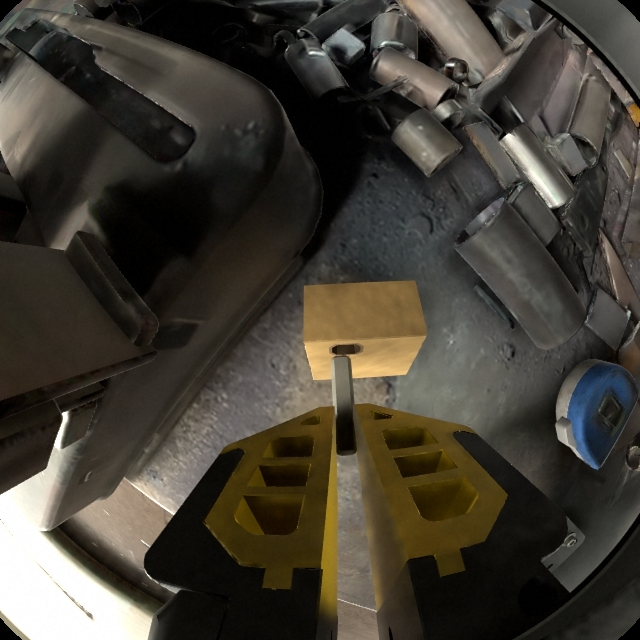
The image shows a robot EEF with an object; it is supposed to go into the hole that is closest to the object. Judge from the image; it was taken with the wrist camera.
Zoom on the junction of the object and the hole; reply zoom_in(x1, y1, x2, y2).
zoom_in(260, 310, 390, 440)
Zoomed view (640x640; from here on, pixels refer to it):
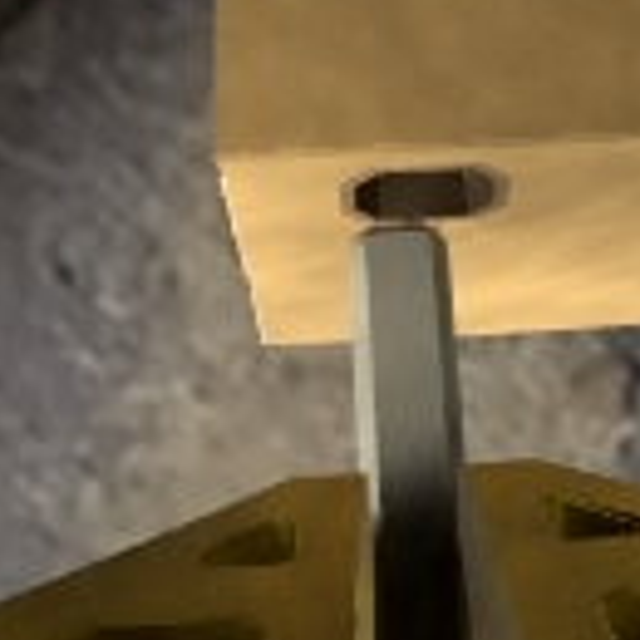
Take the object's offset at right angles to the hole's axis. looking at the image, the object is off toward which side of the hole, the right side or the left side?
the left side
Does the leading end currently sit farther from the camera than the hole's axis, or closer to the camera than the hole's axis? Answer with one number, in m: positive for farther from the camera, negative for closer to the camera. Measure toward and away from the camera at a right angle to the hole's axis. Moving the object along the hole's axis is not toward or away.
+0.0004
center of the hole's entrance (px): x=425, y=195
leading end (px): x=396, y=231
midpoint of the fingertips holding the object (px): x=415, y=531
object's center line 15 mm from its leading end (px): x=409, y=427
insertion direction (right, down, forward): [-0.02, -0.86, 0.51]
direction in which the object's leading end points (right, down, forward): [-0.03, -0.84, 0.54]
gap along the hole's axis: 0.0026 m
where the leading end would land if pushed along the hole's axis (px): x=394, y=199
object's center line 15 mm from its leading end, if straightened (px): x=406, y=430
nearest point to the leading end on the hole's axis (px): x=427, y=227
